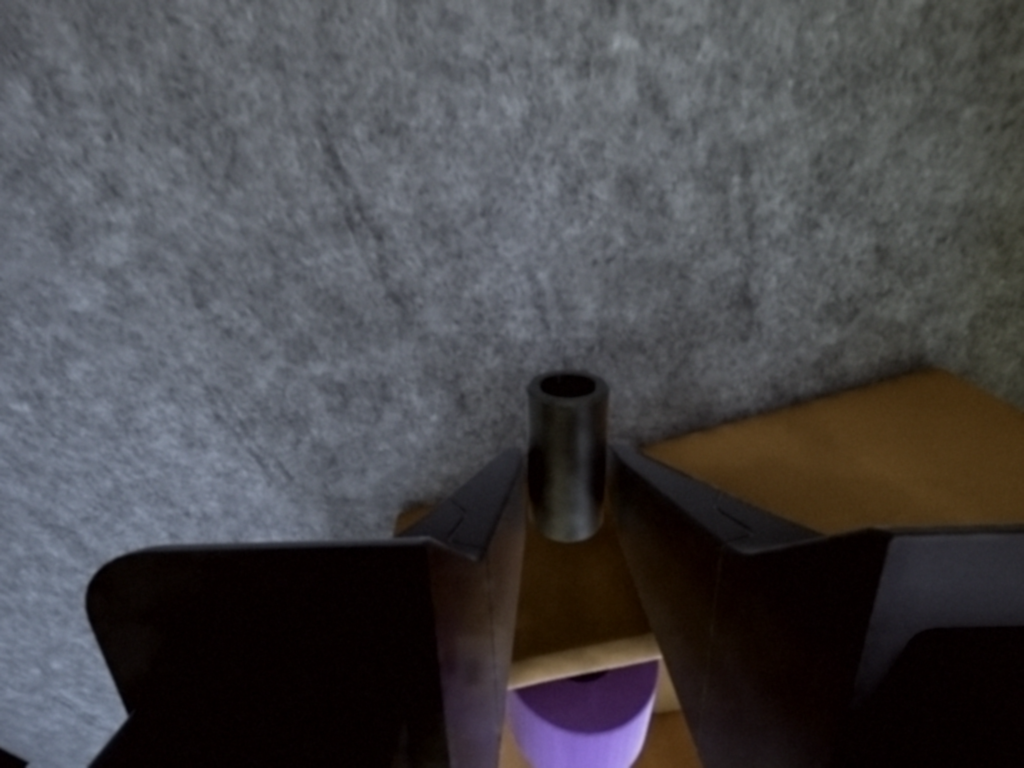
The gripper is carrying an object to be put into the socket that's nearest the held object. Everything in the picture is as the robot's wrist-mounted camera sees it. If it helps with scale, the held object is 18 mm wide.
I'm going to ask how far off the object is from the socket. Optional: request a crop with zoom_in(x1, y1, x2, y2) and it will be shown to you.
zoom_in(320, 290, 780, 750)
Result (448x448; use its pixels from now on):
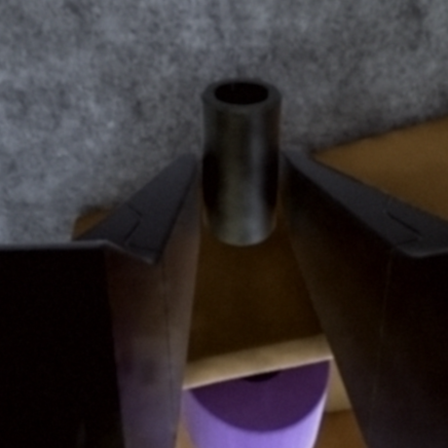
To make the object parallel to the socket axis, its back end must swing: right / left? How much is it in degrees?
Right, 1°
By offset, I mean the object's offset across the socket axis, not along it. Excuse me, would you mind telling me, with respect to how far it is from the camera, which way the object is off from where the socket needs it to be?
Too near the camera
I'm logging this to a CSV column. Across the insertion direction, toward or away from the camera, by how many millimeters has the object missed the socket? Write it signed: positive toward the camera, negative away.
2.1
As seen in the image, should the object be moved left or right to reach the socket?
Right
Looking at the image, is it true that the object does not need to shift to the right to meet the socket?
No
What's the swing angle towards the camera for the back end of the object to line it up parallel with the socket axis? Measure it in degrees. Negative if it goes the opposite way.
5
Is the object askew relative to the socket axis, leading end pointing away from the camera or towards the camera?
Towards
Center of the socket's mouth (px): (251, 345)
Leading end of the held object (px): (239, 221)
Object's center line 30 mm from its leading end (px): (240, 116)
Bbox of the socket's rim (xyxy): [217, 313, 286, 381]
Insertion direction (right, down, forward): [0.03, 0.87, 0.49]
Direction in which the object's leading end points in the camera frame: [0.04, 0.91, 0.41]
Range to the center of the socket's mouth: 16.1 cm
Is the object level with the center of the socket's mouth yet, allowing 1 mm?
No
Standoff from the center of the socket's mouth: 56.3 mm
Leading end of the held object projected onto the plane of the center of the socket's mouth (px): (234, 348)
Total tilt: 5°
